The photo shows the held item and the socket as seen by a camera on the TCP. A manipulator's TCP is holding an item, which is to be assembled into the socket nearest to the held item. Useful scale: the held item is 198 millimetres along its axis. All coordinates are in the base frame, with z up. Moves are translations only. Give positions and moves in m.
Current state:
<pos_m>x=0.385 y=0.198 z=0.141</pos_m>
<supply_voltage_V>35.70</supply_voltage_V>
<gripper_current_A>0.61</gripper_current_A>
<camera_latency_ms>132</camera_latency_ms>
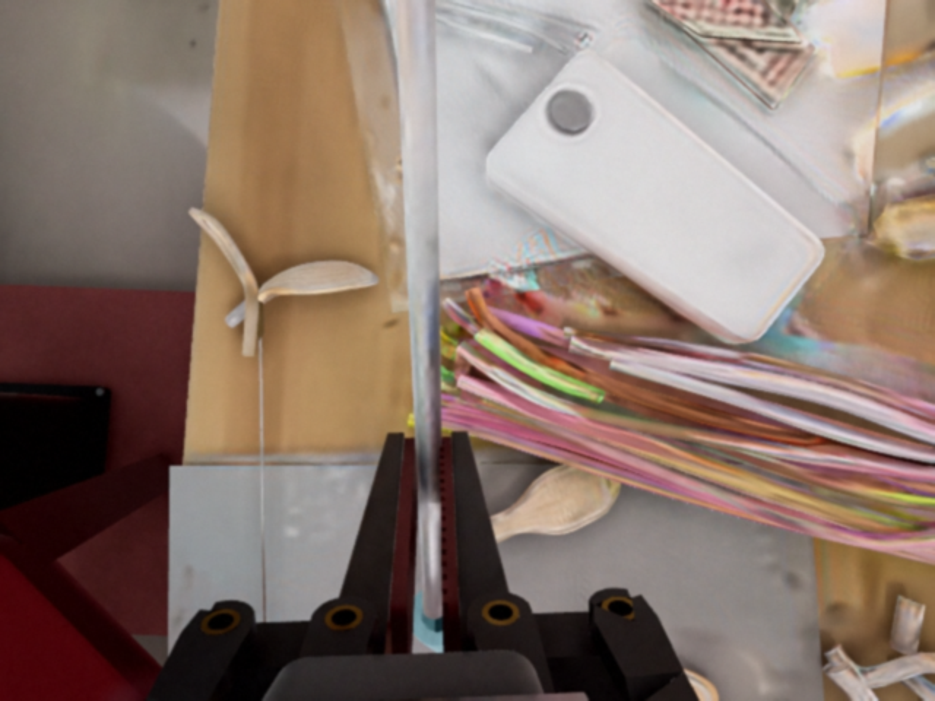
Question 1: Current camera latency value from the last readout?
132 ms

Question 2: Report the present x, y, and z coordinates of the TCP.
x=0.385 y=0.198 z=0.141
